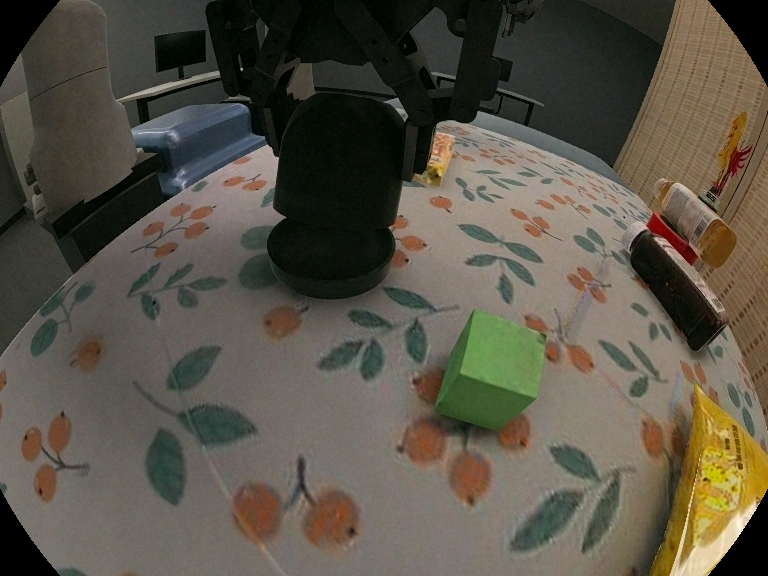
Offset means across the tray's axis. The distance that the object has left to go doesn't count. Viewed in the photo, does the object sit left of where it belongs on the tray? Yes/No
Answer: No

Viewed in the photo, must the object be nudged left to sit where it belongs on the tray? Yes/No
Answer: Yes

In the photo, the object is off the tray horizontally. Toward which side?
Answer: The right side

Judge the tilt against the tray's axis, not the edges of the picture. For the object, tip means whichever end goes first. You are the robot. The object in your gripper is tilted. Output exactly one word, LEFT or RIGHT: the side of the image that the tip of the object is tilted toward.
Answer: LEFT

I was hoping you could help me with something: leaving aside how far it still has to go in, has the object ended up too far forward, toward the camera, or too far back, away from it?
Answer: back

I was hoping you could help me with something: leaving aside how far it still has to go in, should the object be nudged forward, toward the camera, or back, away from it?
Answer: forward

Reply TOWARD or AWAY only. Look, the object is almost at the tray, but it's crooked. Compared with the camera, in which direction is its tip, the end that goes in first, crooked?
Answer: TOWARD

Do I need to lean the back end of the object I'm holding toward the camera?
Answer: Yes.

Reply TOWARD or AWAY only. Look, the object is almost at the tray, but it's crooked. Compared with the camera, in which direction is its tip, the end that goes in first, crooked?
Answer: TOWARD
